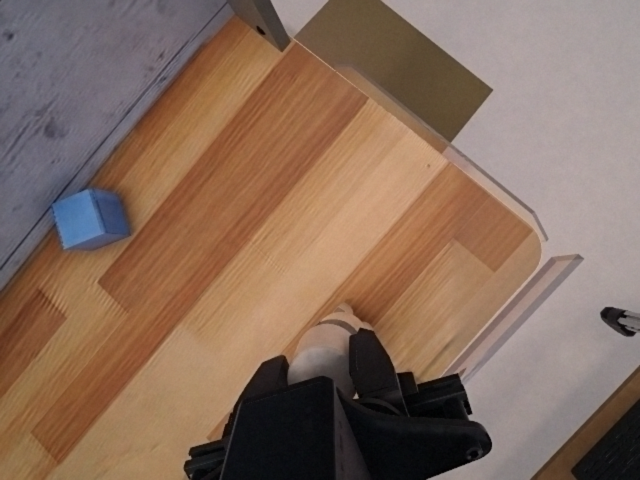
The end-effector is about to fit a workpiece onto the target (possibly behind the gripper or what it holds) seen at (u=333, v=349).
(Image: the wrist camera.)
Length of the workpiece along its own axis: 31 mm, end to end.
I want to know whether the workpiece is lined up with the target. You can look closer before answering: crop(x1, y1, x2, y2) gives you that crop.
crop(270, 270, 400, 400)
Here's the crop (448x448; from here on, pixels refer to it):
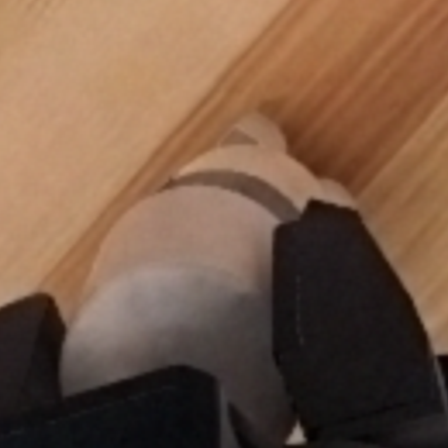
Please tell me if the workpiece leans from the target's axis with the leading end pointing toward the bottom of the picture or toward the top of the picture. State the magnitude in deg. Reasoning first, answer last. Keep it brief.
Leading end at [200, 286]
20 mm back along its center line: [188, 345]
If it were straight, that would be at [176, 318]
The difference has a component of 27.0 px toward the bottom of the picture
At about 8.27 px/mm, that's 27.0 / 8.27 = 3.3 mm
Its back end leans asin(3.3 / 20) = 9° that way, so its leading end points toward the top of the picture
So: 9 degrees up
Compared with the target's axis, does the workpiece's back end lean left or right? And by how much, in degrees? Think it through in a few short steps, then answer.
Leading end at [200, 286]
20 mm back along its center line: [188, 345]
If it were straight, that would be at [176, 318]
The difference has a component of 11.2 px right
At about 8.08 px/mm, that's 11.2 / 8.08 = 1.4 mm
Its back end leans asin(1.4 / 20) = 4° that way, so its leading end points left
So: 4 degrees right
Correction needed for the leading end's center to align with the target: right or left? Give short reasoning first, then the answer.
Leading end at [200, 286], target at [219, 272]
Gap along the axis ≈ 5.5 mm
Pushed straight on, it lands at [206, 279]
Its miss has a component of 13.0 px left
Scale that way ≈ 7.19 px/mm
Offset = 13.0 / 7.19 = 1.8 mm
So: Right
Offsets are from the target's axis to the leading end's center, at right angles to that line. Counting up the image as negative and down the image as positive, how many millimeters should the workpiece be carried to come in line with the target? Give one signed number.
-1.0 mm
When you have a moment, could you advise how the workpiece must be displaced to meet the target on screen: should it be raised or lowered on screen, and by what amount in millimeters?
Raised, 1.0 mm
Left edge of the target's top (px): [117, 269]
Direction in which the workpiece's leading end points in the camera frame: [0.09, -0.12, 0.99]
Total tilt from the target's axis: 10 degrees
